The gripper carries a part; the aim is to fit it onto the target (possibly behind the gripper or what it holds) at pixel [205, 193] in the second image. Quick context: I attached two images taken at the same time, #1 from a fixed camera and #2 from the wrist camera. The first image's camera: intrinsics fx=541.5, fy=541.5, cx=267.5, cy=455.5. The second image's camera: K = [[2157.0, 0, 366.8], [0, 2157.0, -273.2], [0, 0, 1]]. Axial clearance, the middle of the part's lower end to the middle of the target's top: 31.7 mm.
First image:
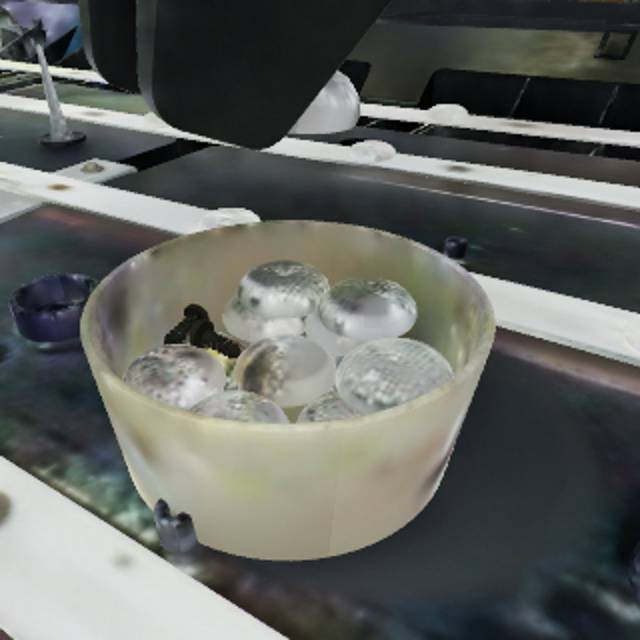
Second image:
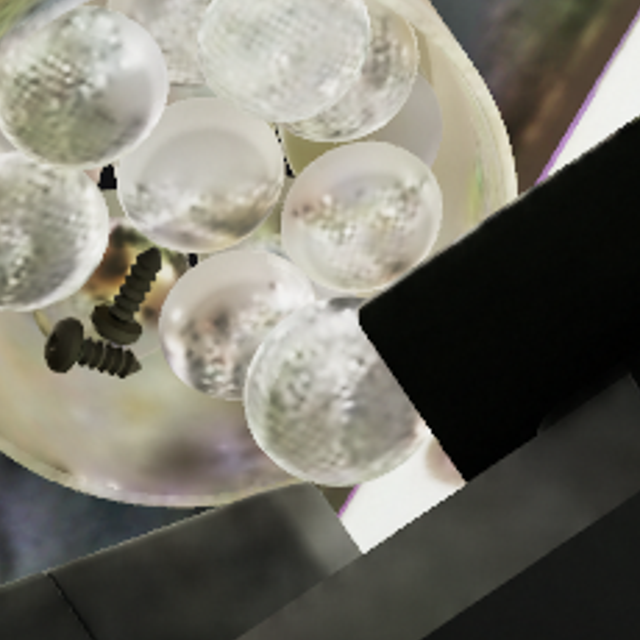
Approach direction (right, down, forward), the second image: [-0.19, -0.29, 0.94]
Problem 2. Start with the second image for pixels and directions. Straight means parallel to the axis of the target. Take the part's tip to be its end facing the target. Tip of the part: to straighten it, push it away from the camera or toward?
Toward
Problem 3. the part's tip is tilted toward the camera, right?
no
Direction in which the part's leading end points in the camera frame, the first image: [-0.07, 0.74, 0.67]
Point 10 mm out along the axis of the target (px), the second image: (219, 250)
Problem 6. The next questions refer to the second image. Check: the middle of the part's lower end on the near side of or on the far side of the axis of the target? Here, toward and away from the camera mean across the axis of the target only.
Far side
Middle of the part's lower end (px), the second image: (343, 385)
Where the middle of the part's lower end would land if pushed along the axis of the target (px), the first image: (281, 380)
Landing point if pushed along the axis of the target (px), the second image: (282, 187)
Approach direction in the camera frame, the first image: [0.02, 0.72, 0.70]
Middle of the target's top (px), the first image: (285, 351)
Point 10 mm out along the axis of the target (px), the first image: (285, 288)
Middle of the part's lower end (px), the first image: (278, 114)
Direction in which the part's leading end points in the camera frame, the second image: [-0.14, -0.20, 0.97]
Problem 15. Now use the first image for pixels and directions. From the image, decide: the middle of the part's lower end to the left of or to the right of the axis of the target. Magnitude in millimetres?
Left, 0.6 mm
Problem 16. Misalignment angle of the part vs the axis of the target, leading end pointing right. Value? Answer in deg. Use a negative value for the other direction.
-5
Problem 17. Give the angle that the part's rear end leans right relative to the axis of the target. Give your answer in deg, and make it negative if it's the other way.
5
